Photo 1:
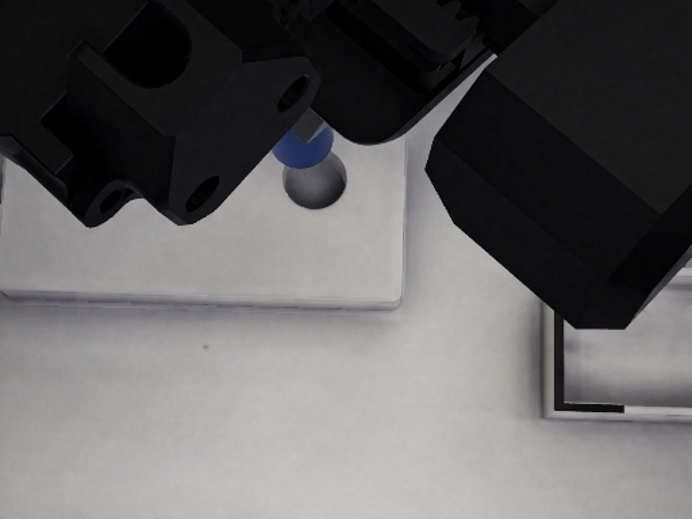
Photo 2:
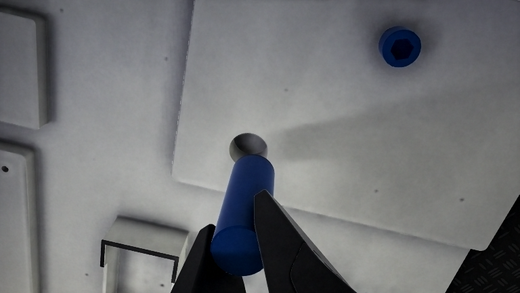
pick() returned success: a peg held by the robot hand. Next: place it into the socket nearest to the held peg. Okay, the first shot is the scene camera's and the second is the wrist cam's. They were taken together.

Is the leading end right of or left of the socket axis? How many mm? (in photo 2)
Right, 4 mm
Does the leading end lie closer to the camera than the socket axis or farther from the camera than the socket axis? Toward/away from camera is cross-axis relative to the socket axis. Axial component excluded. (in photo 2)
Closer
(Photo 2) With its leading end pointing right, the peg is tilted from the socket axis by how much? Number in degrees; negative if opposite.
-1
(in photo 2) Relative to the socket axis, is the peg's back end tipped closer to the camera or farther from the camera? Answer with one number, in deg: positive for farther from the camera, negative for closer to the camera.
-5
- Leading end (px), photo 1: (301, 137)
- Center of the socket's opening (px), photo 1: (314, 177)
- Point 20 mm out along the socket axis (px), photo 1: (313, 157)
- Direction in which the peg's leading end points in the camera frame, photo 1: [0.07, 0.21, 0.97]
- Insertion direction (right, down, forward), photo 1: [-0.02, 0.20, 0.98]
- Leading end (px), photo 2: (253, 173)
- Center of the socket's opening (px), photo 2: (248, 151)
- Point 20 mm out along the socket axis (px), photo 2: (242, 173)
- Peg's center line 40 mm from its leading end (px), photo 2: (243, 233)
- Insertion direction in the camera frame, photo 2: [0.08, -0.44, 0.90]
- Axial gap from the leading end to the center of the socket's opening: 24 mm
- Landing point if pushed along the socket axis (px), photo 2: (258, 146)
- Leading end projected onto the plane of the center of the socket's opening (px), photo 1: (302, 163)
